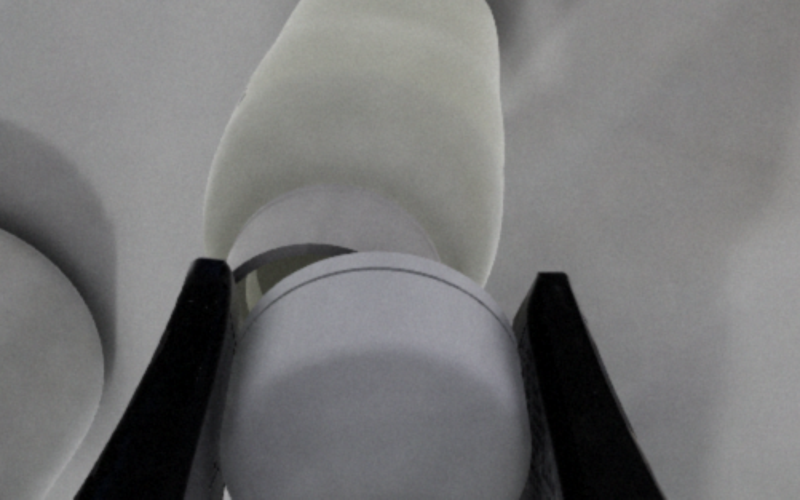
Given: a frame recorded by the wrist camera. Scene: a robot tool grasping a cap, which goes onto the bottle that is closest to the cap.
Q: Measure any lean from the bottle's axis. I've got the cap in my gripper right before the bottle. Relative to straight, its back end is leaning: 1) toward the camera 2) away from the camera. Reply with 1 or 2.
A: 2

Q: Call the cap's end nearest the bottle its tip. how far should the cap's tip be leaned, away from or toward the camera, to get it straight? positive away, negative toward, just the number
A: +5°

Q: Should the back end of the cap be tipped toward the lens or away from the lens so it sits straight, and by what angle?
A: Toward the lens, 5°

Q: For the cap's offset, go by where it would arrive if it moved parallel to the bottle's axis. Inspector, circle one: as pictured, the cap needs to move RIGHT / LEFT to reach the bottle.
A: Left

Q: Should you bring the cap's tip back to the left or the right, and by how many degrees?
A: The right, 6°

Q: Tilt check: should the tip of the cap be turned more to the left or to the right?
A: right

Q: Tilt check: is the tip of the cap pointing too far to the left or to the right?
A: left
